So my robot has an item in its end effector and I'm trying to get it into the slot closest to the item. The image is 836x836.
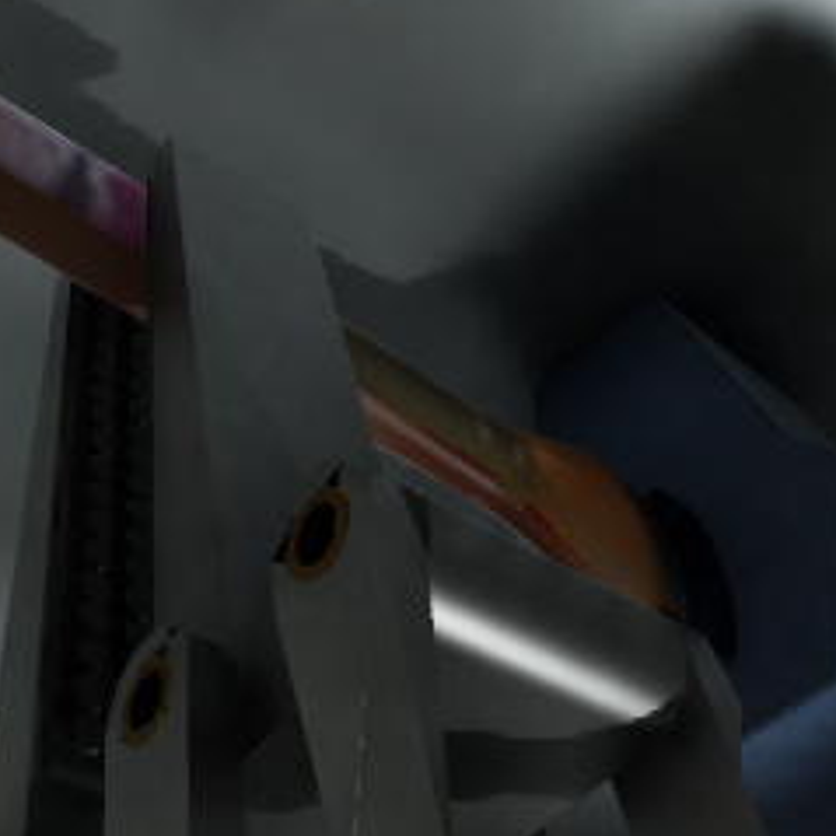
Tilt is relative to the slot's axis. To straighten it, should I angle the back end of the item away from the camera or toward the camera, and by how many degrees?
Toward the camera, 4 degrees
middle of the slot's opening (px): [683, 577]
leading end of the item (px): [668, 570]
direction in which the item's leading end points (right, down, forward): [0.81, 0.51, 0.28]
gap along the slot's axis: 3.0 mm
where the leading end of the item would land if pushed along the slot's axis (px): [681, 579]
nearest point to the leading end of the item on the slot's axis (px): [670, 568]
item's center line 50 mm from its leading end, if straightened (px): [425, 408]
